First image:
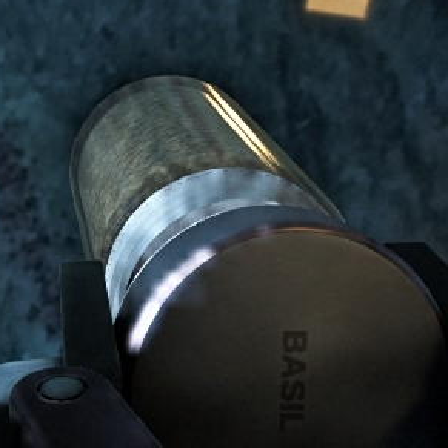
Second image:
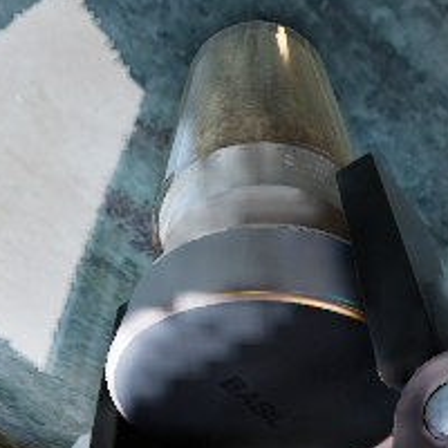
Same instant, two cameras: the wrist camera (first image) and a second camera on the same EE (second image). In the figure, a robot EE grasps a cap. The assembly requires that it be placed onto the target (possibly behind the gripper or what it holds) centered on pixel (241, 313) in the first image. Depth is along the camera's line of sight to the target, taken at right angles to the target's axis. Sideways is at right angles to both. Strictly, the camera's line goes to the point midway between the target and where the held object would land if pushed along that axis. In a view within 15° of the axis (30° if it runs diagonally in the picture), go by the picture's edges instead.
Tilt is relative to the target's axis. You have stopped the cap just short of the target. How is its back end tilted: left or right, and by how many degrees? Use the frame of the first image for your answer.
Right, 4°

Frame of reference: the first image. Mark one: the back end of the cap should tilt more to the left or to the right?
left

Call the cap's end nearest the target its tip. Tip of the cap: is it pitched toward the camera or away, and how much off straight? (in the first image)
Away, 5°

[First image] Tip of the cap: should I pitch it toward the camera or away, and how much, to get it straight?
Toward, 5°

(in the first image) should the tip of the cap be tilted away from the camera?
no
